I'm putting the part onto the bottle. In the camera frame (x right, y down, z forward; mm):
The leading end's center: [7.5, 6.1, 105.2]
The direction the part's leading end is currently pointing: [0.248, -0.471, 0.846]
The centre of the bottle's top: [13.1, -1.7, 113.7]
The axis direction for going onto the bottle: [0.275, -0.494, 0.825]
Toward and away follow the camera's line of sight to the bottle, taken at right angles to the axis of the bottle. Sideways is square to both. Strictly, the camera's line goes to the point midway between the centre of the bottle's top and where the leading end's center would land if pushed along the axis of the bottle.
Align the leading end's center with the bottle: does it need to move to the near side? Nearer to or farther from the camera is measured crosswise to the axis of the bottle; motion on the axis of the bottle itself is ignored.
Yes

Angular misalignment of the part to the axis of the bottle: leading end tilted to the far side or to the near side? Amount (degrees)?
2° to the far side

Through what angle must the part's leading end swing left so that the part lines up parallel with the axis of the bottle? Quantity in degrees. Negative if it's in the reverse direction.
-1

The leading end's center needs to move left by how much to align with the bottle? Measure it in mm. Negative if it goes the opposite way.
-2
